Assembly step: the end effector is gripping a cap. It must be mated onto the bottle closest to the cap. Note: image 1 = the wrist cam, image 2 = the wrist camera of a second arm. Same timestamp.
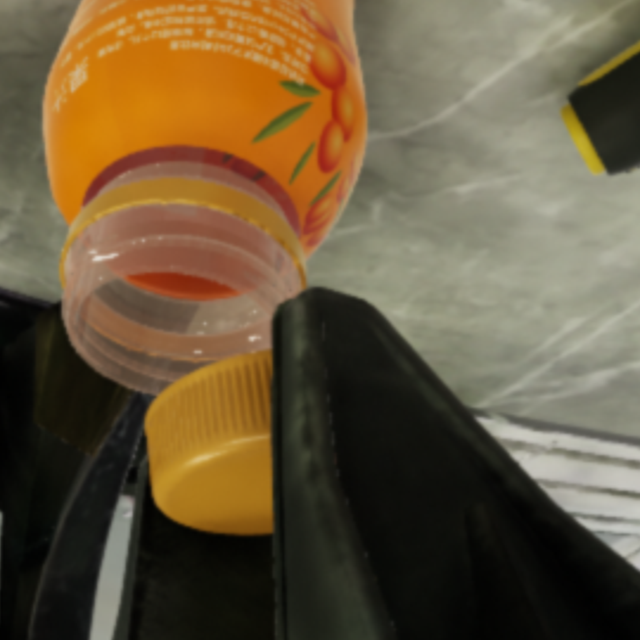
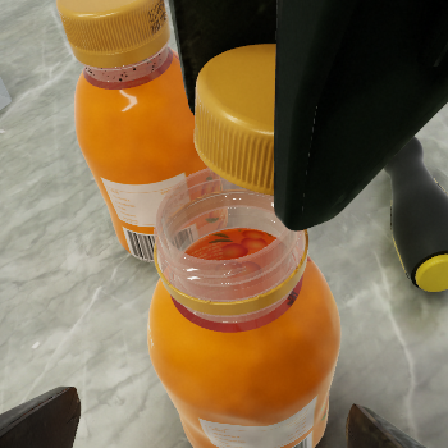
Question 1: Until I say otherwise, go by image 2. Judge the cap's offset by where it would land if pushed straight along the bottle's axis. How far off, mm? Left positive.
-14.4 mm

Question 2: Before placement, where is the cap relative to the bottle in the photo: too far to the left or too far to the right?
It's too far to the right.

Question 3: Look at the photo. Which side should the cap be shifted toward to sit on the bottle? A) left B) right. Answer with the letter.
A

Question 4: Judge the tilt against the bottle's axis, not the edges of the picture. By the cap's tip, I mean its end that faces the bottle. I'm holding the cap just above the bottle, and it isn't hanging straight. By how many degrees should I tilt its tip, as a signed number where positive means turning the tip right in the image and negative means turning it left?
10°

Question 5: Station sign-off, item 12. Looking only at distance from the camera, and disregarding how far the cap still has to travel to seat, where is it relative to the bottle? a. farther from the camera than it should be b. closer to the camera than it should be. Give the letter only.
a

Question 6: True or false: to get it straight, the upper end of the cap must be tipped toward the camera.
True

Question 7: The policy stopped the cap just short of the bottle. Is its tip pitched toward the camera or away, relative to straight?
Its tip is pitched toward the camera.

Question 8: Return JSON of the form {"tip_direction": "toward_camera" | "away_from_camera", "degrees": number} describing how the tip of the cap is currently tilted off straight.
{"tip_direction": "toward_camera", "degrees": 5}
